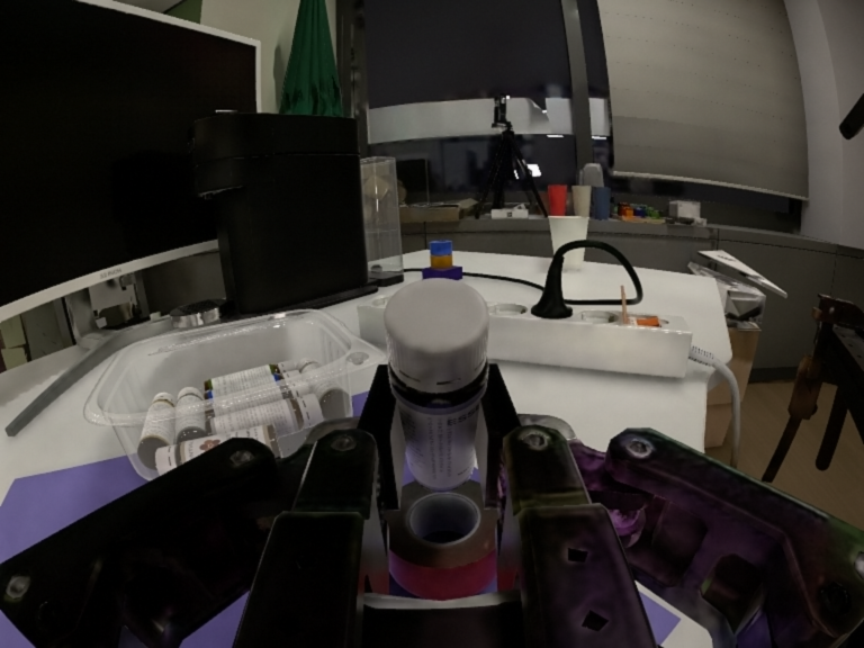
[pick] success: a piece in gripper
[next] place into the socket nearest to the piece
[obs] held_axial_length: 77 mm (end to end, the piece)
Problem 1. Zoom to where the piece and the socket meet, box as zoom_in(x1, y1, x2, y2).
zoom_in(190, 170, 630, 610)
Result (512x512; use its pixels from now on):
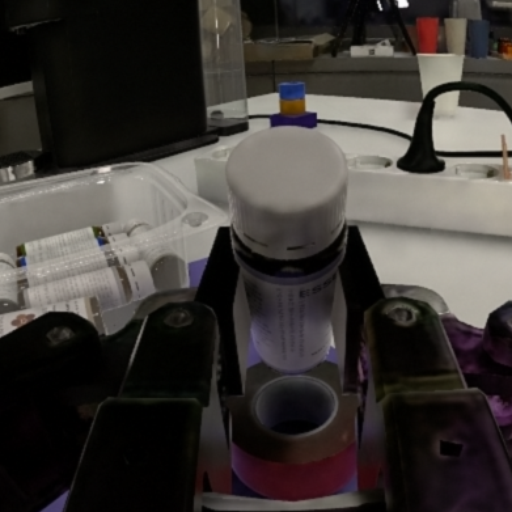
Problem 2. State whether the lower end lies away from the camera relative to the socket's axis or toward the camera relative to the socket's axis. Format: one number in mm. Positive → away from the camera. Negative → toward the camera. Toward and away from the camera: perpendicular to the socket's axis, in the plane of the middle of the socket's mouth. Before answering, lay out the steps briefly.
Lower end at (292,341), socket at (295,404)
Gap along the axis ≈ 26.6 mm
Pushed straight in, it lands at (295,399)
Its miss has a component of 4.8 px away from the camera
Scale that way ≈ 2.07 px/mm
Offset = 4.8 / 2.07 = 2.3 mm
Answer: +2.3
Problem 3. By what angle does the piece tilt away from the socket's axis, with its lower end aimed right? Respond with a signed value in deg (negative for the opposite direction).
0
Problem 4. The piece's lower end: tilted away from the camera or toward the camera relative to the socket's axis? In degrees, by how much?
28° away
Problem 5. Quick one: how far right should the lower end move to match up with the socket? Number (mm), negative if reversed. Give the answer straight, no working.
-0.2
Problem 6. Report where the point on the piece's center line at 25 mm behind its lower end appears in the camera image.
(291,305)
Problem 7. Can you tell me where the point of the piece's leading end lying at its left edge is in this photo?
(255,343)
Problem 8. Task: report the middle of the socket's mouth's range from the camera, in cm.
15.6 cm
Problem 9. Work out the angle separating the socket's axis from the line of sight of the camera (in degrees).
42
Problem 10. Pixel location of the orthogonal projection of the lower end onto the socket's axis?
(292,346)
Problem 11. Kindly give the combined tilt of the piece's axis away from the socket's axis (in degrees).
28
